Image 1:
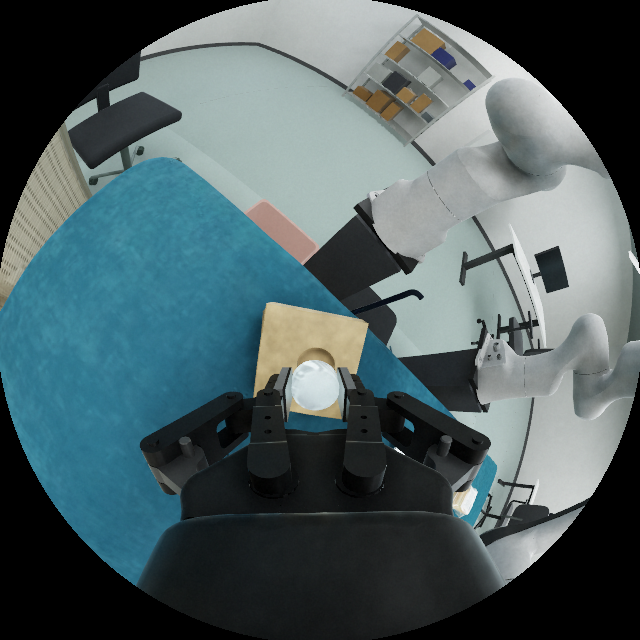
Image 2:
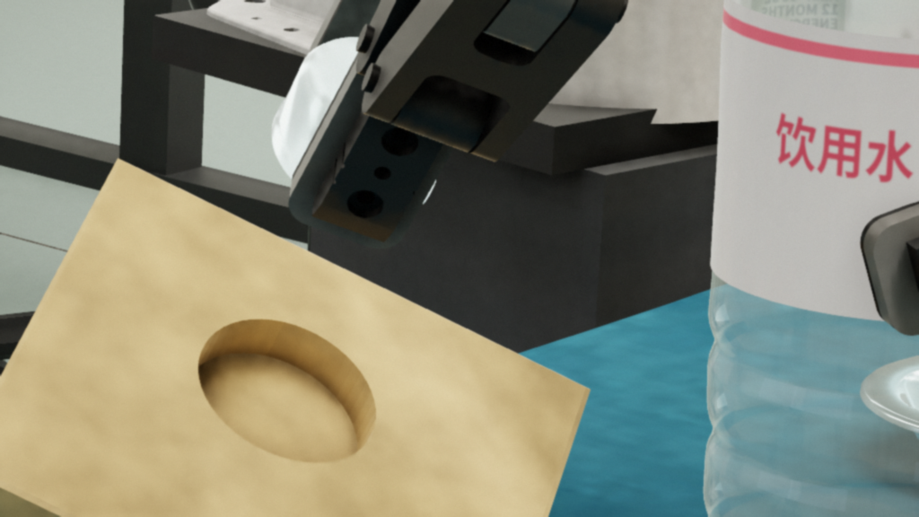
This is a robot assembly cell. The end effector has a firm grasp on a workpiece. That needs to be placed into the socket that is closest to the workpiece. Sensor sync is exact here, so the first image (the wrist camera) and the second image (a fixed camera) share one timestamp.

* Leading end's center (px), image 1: [314, 380]
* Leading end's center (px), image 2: [350, 158]
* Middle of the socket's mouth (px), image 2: [288, 389]
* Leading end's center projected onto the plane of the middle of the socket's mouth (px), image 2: [237, 377]
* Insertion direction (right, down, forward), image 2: [-0.38, 0.68, 0.62]
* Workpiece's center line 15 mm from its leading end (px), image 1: [314, 390]
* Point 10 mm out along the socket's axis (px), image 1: [315, 369]
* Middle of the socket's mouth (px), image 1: [315, 365]
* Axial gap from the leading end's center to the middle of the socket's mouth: 61 mm
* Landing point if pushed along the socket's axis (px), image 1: [314, 355]
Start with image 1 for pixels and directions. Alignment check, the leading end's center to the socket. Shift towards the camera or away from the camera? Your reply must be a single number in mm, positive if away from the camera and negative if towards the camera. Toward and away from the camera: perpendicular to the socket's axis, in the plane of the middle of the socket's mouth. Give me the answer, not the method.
10
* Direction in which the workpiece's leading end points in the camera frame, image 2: [-0.38, 0.68, 0.63]
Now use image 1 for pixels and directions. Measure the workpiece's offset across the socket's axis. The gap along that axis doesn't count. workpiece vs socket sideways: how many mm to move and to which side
1 mm, right
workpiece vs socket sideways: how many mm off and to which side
1 mm, left
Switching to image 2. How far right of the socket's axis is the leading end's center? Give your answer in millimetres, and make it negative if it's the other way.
-10
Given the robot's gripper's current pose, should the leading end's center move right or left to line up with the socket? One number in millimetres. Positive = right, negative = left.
10
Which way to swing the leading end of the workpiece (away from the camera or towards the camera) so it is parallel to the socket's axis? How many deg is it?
Towards, 0.4°
